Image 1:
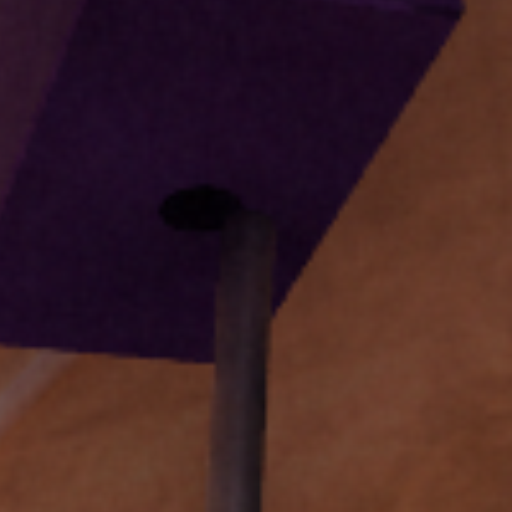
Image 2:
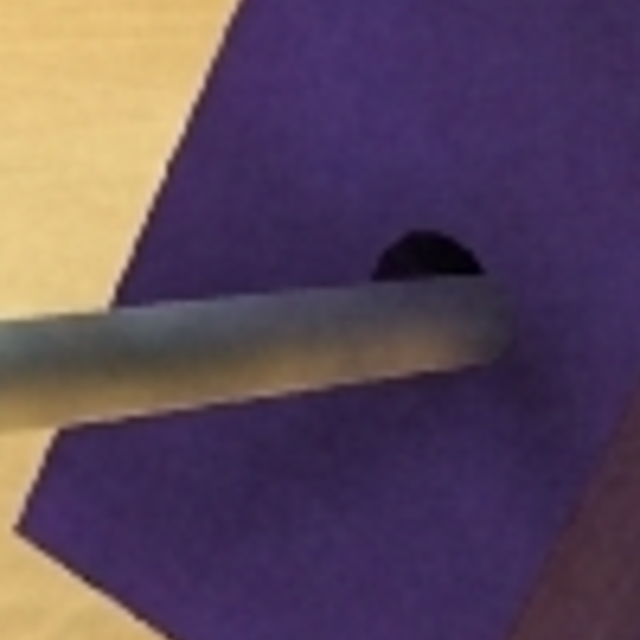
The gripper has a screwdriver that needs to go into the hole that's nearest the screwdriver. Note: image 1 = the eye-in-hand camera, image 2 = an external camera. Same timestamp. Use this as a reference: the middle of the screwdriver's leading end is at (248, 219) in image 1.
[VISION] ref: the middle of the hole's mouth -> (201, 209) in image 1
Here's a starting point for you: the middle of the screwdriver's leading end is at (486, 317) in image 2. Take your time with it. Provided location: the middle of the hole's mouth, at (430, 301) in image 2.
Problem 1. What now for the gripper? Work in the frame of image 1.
Swing the screwdriver's tail end 7 degrees right, pivoting on its leading end. Move the screwdriver 4 mm left. Then push it straight in.
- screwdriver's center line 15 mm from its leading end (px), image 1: (241, 367)
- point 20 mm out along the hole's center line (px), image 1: (218, 408)
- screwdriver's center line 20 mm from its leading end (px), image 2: (254, 348)
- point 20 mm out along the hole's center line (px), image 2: (238, 347)
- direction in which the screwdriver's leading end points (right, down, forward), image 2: [0.45, -0.20, 0.87]
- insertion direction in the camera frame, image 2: [0.34, -0.24, 0.91]
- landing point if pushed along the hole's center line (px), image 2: (498, 314)
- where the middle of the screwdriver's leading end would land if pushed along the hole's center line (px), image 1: (247, 204)
